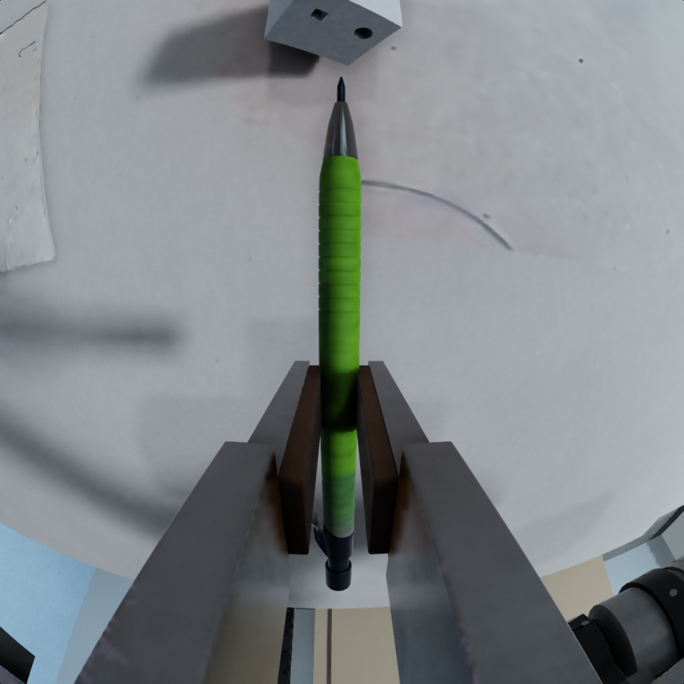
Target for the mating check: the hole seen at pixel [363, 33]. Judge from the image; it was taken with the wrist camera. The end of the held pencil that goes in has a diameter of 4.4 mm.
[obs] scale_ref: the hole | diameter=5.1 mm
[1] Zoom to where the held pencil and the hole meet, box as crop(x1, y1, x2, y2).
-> crop(210, 0, 390, 180)
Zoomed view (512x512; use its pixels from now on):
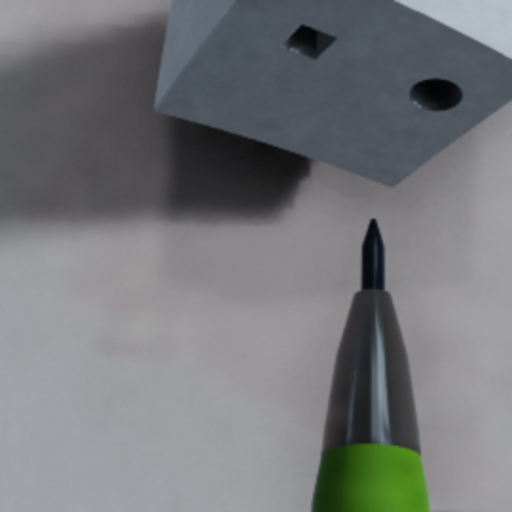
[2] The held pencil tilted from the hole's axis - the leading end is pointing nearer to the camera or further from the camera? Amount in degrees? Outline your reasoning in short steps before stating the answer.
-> If it were straight, the held pencil would be seen about 54° from end-on
It's seen about 59° from end-on
Its rear end leans 59 - 54 = 5° further from the camera, so its leading end points nearer to the camera
=> Nearer, 5°
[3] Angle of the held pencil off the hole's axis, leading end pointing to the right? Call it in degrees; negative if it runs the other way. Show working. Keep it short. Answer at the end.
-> Leading end at (373, 220)
20 mm back along its center line: (370, 424)
If it were straight, that would be at (372, 416)
The difference has a component of 2.7 px to the left
At about 12.6 px/mm, that's 2.7 / 12.6 = 0.2 mm
Its rear end leans asin(0.2 / 20) = 1° that way, so its leading end points to the right
=> 1
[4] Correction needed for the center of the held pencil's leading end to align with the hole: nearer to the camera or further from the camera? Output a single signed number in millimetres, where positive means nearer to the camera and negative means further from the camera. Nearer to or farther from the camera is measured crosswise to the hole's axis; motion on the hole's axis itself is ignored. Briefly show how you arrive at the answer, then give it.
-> Leading end at (373, 220), hole at (435, 95)
Gap along the axis ≈ 18.4 mm
Pushed straight in, it lands at (374, 80)
Its miss has a component of 15.0 px nearer to the camera
Scale that way ≈ 6.54 px/mm
Offset = 15.0 / 6.54 = 2.3 mm
=> -2.3
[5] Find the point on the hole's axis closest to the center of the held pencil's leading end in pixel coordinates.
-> (439, 234)
